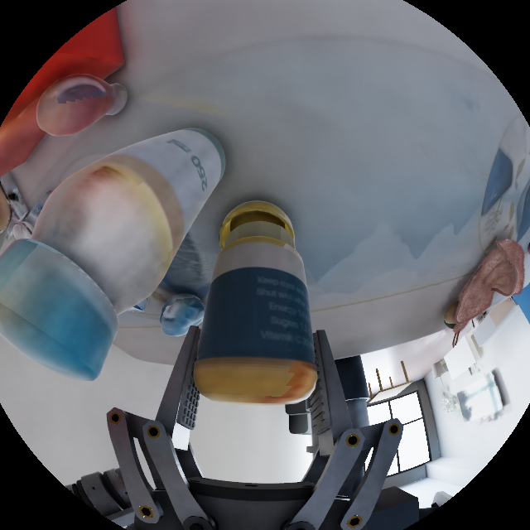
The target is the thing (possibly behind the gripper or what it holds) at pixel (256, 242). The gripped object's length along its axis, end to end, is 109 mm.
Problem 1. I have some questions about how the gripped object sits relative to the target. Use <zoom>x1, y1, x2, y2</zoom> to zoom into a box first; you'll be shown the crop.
<zoom>90, 200, 370, 480</zoom>
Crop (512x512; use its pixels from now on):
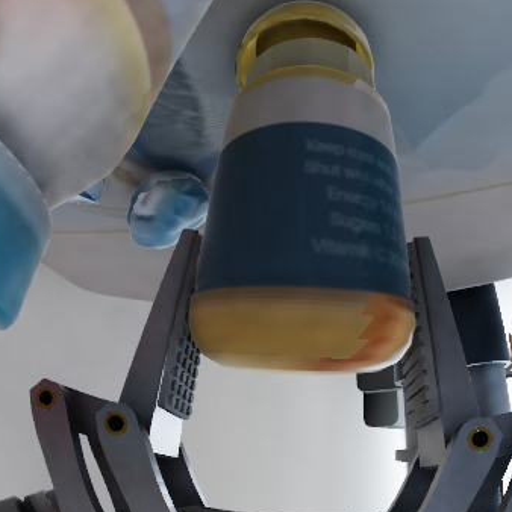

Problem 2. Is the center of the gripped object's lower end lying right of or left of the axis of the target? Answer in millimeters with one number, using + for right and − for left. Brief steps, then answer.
Leading end at x=310, y=87, target at x=303, y=76
Gap along the axis ≈ 7.9 mm
Pushed straight in, it lands at x=311, y=77
Its miss has a component of 7.2 px right
Scale that way ≈ 2.3 px/mm
Offset = 7.2 / 2.3 = 3.1 mm
So: 3.1

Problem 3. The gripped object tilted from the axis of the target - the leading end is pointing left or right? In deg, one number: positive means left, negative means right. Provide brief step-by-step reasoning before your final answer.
Leading end at x=310, y=87
50 mm back along its center line: x=305, y=192
If it were straight, that would be at x=305, y=181
The difference has a component of 1.4 px right
At about 3.05 px/mm, that's 1.4 / 3.05 = 0.5 mm
Its back end leans asin(0.5 / 50) = 1° that way, so its leading end points left
So: 1

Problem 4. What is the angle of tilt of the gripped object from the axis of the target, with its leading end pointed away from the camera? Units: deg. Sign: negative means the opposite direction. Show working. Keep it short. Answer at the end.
Leading end at x=310, y=87
50 mm back along its center line: x=305, y=192
If it were straight, that would be at x=305, y=181
The difference has a component of 12.4 px away from the camera
At about 1.88 px/mm, that's 12.4 / 1.88 = 6.6 mm
Its back end leans asin(6.6 / 50) = 8° that way, so its leading end points towards the camera
So: -8

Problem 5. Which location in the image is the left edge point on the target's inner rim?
x=239, y=72

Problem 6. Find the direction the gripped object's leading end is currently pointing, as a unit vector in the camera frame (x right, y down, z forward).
[0.02, -0.75, 0.66]

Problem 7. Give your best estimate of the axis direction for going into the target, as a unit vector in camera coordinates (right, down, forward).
[0.01, -0.66, 0.75]

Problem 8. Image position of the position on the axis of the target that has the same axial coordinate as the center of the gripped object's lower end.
x=302, y=87

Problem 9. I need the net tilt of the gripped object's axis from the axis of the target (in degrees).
8°

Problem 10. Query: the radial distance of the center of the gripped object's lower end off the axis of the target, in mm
3.2 mm
